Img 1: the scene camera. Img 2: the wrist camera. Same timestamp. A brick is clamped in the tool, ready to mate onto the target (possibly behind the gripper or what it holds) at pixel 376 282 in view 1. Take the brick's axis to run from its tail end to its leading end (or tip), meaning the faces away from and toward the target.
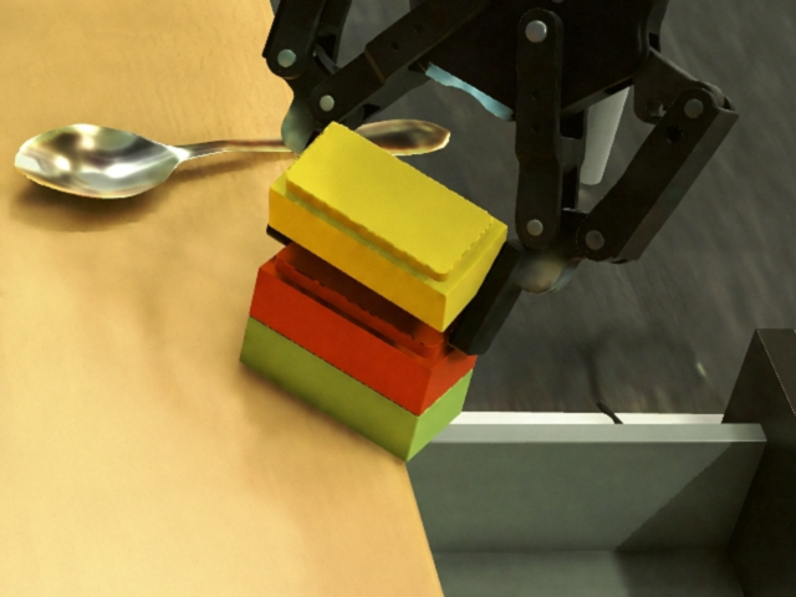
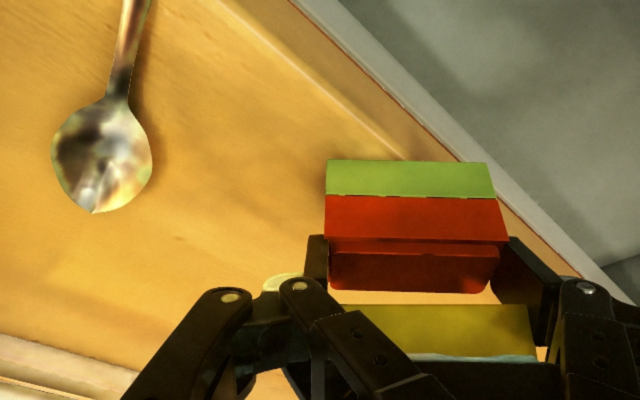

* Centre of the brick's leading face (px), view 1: (385, 244)
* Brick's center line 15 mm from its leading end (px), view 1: (387, 214)
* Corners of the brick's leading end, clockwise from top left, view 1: (331, 158), (503, 263), (441, 333), (267, 225)
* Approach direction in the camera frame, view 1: [-0.19, 0.75, 0.63]
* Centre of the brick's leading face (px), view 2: (415, 311)
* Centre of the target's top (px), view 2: (411, 274)
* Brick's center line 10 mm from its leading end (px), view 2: (417, 342)
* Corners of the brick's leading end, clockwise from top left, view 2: (322, 303), (528, 303), (491, 318), (321, 318)
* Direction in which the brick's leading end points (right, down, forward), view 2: [0.00, -0.92, 0.39]
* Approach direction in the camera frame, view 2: [0.03, -0.76, 0.65]
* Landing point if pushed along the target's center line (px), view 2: (410, 274)
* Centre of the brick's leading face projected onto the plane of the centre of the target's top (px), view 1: (376, 281)
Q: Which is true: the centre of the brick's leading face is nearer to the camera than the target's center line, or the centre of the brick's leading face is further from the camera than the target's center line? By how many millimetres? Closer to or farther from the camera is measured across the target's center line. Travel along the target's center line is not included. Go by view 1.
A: 0.2 mm further
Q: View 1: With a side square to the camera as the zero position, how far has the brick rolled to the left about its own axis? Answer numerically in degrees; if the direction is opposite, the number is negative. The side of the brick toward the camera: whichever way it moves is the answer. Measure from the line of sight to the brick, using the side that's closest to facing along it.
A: 32.6
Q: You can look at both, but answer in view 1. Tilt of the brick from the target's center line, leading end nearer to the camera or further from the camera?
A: Further
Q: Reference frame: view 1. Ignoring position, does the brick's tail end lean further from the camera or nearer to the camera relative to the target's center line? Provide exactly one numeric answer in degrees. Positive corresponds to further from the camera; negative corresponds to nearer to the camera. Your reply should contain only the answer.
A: -16.8
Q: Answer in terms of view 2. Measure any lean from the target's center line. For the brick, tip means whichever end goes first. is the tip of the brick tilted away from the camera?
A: no
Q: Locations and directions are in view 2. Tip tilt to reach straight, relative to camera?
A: 17.6° away from the camera.
